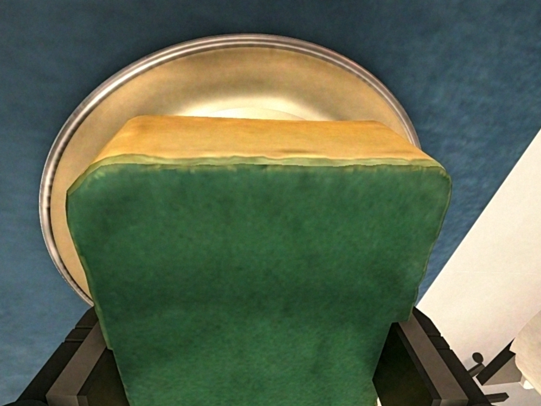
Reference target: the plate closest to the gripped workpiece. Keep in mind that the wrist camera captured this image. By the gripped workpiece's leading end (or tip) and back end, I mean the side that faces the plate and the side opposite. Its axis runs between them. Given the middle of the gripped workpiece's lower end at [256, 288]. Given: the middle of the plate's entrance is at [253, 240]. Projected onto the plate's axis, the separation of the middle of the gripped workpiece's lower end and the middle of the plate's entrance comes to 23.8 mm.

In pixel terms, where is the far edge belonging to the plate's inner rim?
[272, 339]
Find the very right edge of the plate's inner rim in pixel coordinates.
[416, 207]
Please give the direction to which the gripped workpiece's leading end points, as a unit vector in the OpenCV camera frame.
[-0.18, -0.49, 0.85]
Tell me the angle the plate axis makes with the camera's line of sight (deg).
41.1
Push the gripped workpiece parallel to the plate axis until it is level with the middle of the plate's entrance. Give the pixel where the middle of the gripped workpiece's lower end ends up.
[247, 240]
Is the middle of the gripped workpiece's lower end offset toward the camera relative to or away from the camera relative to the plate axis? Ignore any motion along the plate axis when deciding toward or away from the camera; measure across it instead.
toward
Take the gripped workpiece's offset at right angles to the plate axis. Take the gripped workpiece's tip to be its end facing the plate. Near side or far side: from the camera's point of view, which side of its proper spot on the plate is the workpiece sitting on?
Near side
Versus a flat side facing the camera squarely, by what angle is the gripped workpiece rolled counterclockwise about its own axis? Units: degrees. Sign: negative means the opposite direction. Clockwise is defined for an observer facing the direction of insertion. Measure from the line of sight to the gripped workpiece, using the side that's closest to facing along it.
-10.2
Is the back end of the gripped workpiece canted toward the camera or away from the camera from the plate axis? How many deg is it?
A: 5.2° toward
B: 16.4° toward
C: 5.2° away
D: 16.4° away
A
